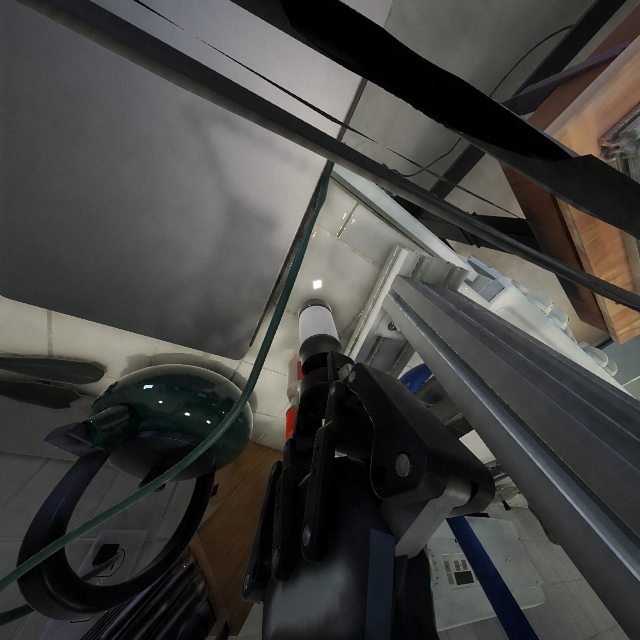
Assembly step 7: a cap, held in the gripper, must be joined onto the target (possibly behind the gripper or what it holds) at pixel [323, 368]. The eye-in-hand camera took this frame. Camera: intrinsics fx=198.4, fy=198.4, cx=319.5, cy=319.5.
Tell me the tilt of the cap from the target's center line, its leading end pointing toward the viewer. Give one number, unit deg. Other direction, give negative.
-1.0
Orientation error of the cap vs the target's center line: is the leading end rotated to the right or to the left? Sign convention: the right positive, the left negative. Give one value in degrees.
0.3
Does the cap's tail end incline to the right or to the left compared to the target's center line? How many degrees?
0.3 degrees left
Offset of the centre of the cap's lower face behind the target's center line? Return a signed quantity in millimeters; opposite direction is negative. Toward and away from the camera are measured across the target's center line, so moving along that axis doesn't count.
-4
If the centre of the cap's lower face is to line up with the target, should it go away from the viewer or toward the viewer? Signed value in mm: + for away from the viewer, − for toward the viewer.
4
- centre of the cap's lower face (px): [327, 386]
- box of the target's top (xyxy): [301, 352, 344, 383]
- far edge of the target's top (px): [325, 383]
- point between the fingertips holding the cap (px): [323, 376]
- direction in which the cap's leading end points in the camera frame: [-0.10, -0.51, 0.85]
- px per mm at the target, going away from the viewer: 0.8
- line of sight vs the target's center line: 46.3 degrees
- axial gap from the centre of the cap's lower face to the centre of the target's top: 24 mm
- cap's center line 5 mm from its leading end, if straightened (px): [328, 392]
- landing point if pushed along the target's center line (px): [323, 365]
